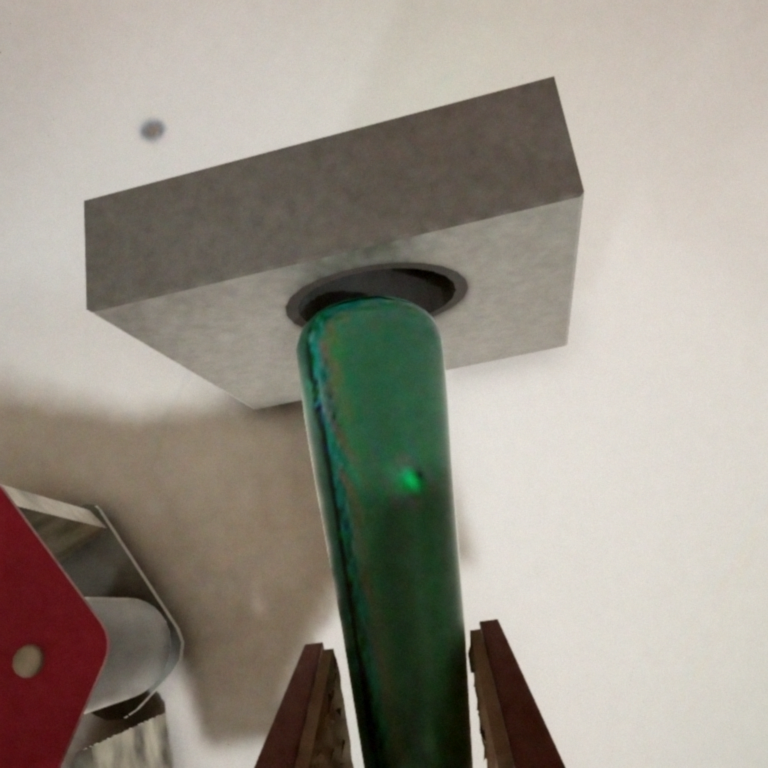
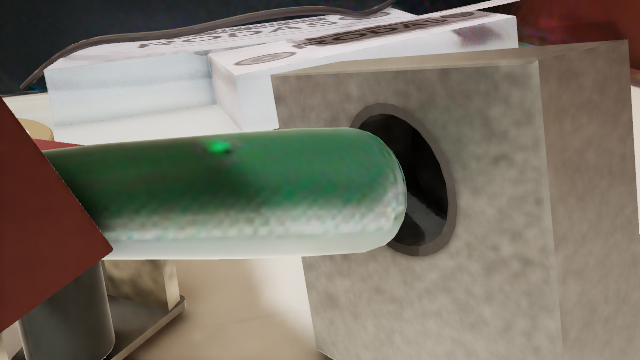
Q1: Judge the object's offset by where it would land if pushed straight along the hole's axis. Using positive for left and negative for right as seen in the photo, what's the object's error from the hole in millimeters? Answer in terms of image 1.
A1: +3 mm

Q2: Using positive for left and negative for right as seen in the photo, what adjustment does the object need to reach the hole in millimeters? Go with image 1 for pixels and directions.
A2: -3 mm

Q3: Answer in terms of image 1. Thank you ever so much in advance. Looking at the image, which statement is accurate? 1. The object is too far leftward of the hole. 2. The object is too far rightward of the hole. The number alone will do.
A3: 1

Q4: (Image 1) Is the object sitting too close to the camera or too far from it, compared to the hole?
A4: Too far

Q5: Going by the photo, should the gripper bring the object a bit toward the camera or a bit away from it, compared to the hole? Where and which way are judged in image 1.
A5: A bit toward the camera, 2 mm.

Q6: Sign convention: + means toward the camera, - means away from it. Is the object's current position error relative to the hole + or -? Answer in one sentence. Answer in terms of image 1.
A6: The error is -.

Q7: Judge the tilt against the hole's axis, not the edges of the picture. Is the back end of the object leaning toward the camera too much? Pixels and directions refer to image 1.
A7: Yes

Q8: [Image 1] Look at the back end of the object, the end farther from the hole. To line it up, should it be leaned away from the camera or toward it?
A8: Away
